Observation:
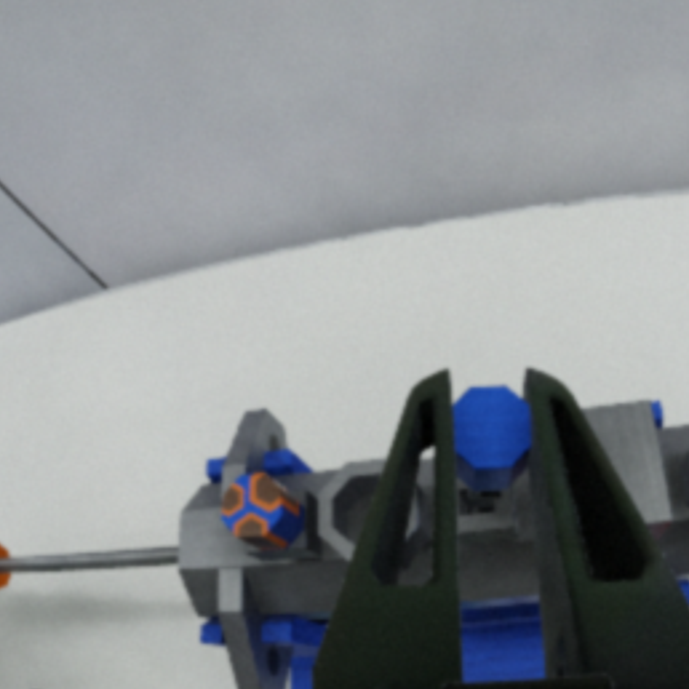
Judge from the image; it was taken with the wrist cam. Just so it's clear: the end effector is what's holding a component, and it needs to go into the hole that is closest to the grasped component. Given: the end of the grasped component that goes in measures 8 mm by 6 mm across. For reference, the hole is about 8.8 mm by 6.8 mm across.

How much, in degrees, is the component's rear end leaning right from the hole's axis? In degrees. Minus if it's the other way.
7
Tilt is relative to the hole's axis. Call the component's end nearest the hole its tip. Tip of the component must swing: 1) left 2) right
2
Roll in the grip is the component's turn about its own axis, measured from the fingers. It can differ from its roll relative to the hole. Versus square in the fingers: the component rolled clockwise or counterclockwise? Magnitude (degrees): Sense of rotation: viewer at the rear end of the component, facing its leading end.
1° counterclockwise
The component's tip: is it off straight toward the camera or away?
Away, by 4°.
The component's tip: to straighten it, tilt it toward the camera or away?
Toward, by 4°.
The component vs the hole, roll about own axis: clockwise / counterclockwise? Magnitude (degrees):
2° clockwise
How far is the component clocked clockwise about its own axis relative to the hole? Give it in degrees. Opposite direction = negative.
2
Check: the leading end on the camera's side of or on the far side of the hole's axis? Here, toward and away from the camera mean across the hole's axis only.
Far side
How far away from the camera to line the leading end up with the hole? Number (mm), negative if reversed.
-1.6
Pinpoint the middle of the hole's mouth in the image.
(476, 500)
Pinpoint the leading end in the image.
(484, 486)
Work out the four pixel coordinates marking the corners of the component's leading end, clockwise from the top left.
(467, 475), (499, 474), (501, 498), (468, 499)
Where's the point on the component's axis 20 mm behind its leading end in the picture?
(486, 462)
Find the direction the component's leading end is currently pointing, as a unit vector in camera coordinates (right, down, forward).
[0.08, 0.35, 0.93]
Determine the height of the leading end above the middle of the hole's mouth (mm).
3.1
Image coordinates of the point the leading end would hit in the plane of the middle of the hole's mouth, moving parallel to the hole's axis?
(485, 490)
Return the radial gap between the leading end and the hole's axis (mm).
3.4
